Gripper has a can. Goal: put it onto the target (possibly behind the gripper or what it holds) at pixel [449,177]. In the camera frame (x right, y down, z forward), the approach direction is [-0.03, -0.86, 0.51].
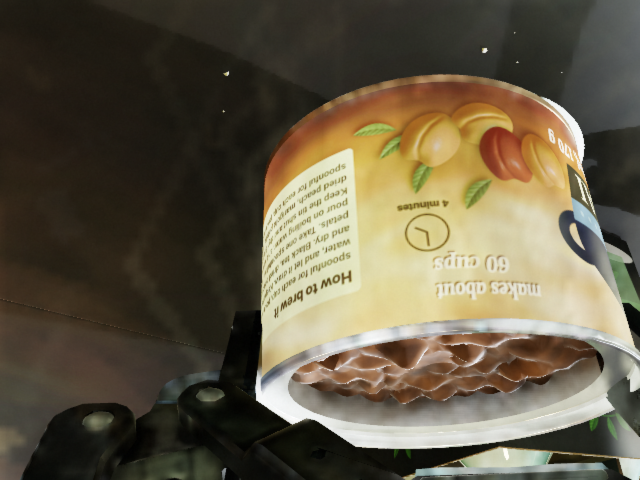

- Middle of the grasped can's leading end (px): [416, 185]
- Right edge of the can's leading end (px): [576, 161]
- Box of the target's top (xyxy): [322, 87, 584, 242]
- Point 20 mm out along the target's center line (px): [459, 238]
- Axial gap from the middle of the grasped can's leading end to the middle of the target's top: 2.5 mm
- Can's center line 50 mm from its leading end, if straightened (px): [439, 357]
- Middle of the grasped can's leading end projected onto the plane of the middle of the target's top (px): [415, 178]

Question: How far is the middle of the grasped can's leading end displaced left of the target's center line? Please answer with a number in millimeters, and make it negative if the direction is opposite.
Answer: 9.3

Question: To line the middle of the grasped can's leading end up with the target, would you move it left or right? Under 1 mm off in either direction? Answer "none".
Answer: Right

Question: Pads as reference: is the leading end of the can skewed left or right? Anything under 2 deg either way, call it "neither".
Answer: neither

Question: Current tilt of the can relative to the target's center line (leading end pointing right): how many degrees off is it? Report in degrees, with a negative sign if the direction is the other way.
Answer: 0.5

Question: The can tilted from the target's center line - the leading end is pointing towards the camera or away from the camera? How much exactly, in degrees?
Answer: Away, 0.4 deg
